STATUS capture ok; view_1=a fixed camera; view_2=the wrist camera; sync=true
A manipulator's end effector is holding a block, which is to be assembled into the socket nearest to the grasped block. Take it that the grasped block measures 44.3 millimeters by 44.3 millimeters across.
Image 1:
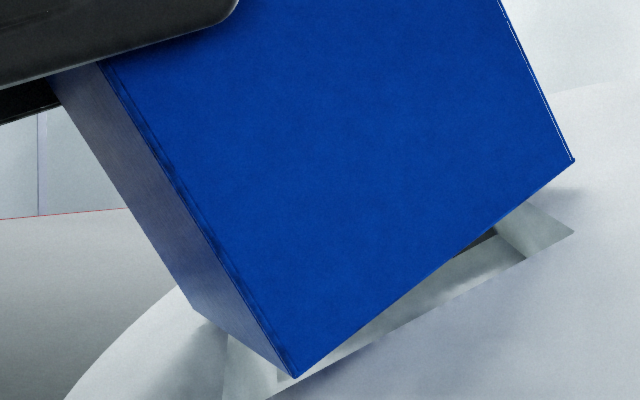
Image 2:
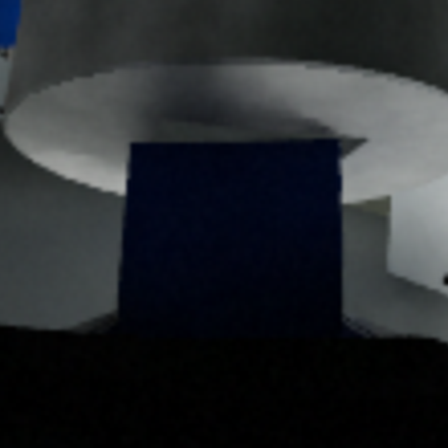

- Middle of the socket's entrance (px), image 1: (365, 264)
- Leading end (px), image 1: (360, 245)
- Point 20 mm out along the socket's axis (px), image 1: (297, 142)
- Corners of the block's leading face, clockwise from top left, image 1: (192, 310), (398, 167), (578, 160), (295, 381)
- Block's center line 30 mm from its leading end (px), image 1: (255, 56)
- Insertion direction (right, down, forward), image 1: [0.47, 0.85, 0.24]
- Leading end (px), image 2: (245, 169)
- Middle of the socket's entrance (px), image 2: (242, 158)
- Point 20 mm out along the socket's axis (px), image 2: (239, 241)
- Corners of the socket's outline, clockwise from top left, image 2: (163, 116), (371, 138), (302, 188), (134, 171)
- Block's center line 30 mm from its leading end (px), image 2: (241, 297)
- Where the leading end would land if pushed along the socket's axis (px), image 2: (245, 159)
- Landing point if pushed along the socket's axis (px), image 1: (369, 260)
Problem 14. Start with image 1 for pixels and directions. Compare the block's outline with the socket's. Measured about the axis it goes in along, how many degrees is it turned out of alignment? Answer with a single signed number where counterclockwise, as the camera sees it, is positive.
+22 degrees
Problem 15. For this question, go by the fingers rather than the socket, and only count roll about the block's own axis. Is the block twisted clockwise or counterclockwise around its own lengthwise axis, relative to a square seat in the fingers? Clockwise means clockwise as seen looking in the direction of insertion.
Counterclockwise
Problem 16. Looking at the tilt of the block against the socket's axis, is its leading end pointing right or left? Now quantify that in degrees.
0 degrees
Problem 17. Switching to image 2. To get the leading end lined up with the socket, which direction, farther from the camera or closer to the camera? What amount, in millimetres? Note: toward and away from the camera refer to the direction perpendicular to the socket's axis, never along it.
Closer, 0.9 mm
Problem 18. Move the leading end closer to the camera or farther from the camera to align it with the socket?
Closer
